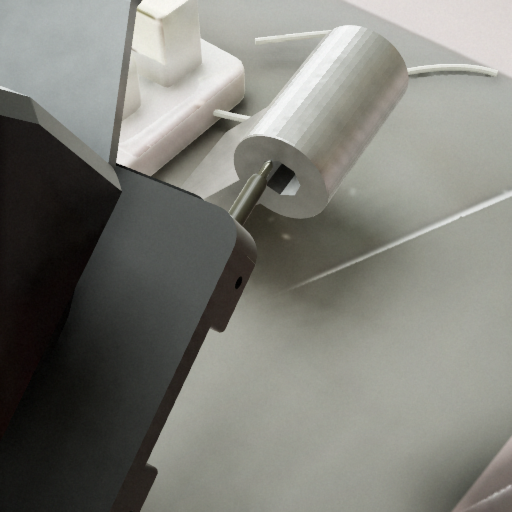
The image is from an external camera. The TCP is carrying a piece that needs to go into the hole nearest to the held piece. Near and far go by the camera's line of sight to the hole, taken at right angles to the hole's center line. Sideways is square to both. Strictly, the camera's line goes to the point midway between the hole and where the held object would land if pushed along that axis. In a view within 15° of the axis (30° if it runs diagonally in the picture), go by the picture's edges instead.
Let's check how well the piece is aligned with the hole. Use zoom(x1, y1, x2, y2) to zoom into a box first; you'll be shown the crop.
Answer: zoom(180, 80, 350, 250)
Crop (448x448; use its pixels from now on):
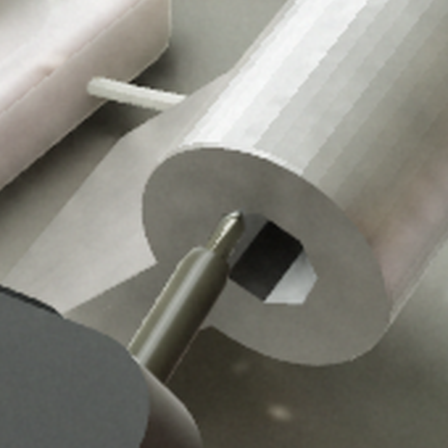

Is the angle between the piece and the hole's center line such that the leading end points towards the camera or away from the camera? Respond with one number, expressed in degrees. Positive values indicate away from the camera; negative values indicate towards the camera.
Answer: -12

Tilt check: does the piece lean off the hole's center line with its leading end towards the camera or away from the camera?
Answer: towards

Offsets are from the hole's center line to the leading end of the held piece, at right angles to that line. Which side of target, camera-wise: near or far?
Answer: Near.

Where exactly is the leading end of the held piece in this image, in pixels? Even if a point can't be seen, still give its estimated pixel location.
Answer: (245, 204)

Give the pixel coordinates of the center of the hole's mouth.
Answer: (262, 258)

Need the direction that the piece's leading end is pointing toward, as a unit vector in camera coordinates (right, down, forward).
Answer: [0.48, -0.80, 0.37]

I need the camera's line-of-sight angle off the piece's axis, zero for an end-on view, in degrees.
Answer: 63 degrees

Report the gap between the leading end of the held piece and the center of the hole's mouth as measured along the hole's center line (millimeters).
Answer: 0.3 mm

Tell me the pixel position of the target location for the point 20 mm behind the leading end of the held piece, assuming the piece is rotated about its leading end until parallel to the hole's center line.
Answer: (155, 321)

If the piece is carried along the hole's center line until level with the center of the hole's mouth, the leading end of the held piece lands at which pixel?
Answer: (247, 203)
